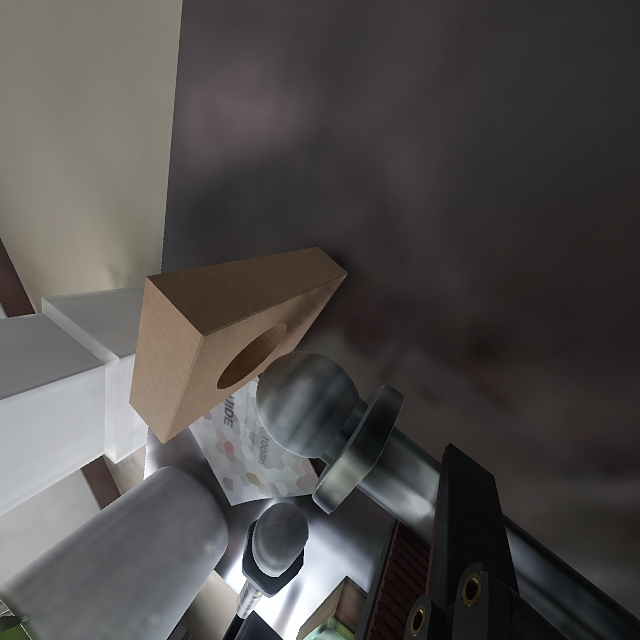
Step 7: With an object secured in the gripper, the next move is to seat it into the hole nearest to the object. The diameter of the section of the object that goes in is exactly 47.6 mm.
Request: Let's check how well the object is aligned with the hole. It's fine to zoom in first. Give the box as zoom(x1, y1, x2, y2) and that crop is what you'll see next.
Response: zoom(160, 250, 450, 540)
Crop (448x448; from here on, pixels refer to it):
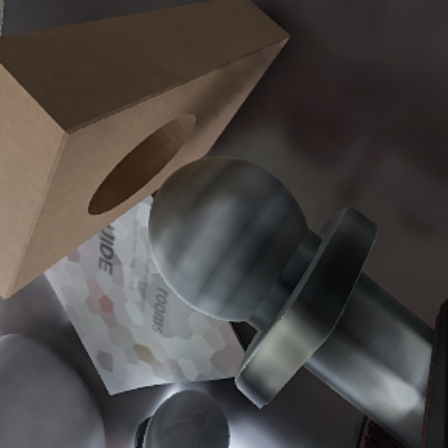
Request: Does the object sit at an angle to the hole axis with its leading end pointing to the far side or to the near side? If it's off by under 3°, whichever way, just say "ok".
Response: far side
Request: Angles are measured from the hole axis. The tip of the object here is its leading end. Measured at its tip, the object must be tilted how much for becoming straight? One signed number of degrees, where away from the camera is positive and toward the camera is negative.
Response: -7°
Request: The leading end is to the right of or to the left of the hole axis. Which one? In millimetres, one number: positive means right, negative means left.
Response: 0
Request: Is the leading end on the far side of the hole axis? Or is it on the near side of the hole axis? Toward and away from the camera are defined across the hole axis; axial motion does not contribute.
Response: far side
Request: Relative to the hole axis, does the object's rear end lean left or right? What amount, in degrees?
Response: right, 6°
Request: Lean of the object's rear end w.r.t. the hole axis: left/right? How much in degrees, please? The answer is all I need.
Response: right, 6°
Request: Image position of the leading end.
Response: (166,183)
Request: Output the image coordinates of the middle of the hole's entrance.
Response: (146,164)
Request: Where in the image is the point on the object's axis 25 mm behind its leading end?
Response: (216,223)
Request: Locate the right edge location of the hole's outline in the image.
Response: (195,118)
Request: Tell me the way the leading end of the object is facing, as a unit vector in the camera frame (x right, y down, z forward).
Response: [-0.80, -0.55, 0.25]
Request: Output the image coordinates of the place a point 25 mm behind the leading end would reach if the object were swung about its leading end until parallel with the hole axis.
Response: (212,230)
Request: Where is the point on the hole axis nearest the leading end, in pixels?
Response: (163,181)
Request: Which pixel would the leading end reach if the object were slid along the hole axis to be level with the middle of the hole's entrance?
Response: (151,167)
